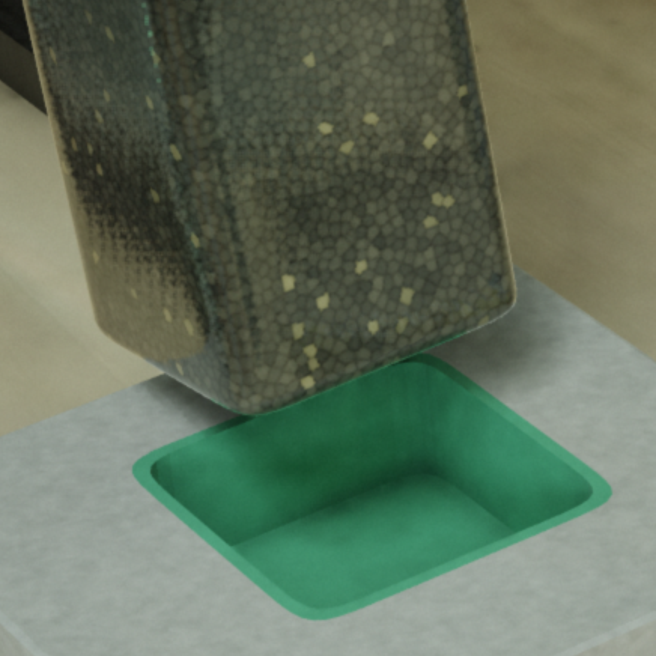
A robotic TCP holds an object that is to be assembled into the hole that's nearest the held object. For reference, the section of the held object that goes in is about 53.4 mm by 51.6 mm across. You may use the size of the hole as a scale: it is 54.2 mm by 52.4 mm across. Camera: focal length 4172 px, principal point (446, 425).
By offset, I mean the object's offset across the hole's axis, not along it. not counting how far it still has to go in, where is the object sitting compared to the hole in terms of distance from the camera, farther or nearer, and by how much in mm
farther, 21 mm
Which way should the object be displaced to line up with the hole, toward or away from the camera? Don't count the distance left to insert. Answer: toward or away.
toward
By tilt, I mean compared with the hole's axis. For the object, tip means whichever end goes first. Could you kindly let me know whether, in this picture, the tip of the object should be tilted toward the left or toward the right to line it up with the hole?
The tip should be tilted toward the left.
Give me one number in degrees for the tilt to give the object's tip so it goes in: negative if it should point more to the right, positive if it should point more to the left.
+5°
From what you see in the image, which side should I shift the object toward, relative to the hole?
The right
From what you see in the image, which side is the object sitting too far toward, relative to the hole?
The left
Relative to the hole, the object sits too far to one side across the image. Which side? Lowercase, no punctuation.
left
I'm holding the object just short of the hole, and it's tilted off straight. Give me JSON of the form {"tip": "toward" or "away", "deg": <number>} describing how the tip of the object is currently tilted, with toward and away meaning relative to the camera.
{"tip": "toward", "deg": 6}
